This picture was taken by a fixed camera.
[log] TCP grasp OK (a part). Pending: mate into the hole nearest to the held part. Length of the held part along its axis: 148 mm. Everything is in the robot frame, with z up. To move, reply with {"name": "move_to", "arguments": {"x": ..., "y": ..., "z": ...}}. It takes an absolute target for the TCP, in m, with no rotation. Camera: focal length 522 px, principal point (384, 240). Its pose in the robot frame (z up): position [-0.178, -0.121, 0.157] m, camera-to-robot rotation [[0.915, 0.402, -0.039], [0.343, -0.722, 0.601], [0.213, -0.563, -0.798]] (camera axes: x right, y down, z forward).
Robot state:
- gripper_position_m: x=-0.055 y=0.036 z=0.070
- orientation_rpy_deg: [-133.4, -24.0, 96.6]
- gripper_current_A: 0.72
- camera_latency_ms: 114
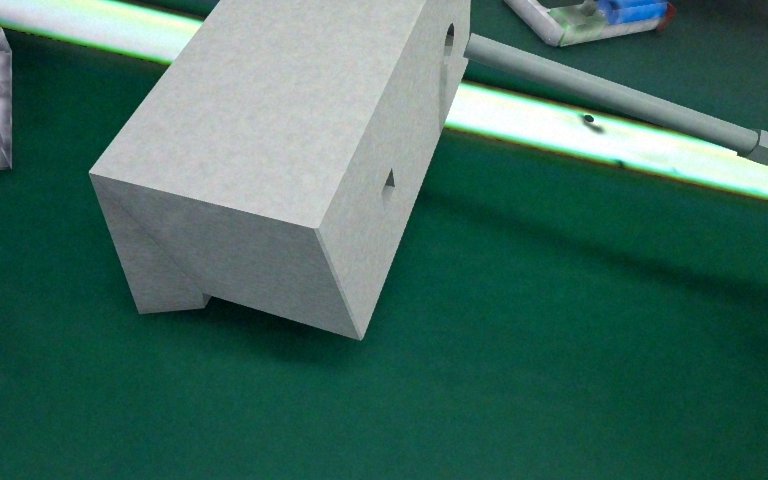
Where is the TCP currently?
x=-0.055 y=0.036 z=0.070
